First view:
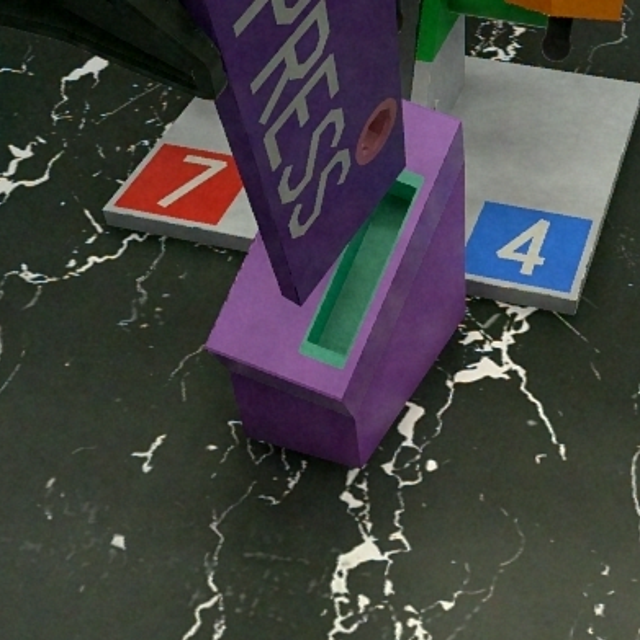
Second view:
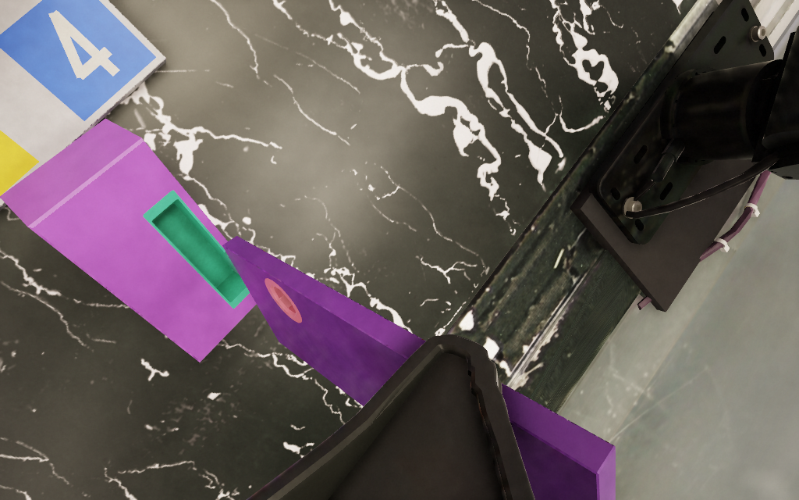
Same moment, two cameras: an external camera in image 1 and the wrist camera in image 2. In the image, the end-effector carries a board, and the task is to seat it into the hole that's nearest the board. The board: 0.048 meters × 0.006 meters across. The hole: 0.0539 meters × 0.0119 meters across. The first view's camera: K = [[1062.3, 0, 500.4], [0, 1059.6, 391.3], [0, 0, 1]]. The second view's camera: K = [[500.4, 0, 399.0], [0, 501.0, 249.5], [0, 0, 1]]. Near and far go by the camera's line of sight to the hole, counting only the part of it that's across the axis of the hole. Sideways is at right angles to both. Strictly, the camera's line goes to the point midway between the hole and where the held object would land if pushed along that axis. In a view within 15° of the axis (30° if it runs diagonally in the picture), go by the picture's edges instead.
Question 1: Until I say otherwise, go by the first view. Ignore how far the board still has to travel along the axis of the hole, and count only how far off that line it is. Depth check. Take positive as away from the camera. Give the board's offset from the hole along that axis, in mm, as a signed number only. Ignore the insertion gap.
-1.6
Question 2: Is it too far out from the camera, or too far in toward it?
Too far in toward the camera, 1.6 mm.
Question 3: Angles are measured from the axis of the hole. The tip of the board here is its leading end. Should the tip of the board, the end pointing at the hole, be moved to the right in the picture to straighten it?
Yes
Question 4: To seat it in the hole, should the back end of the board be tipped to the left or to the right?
left
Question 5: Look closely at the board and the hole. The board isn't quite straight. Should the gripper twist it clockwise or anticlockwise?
anticlockwise
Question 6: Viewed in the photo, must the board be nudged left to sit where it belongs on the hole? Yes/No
No
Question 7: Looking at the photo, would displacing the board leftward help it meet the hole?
No
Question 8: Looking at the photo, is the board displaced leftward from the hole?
Yes
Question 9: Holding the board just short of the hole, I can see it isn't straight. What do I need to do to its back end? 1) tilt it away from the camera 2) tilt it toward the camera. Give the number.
2
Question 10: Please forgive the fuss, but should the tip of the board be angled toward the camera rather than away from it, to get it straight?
No
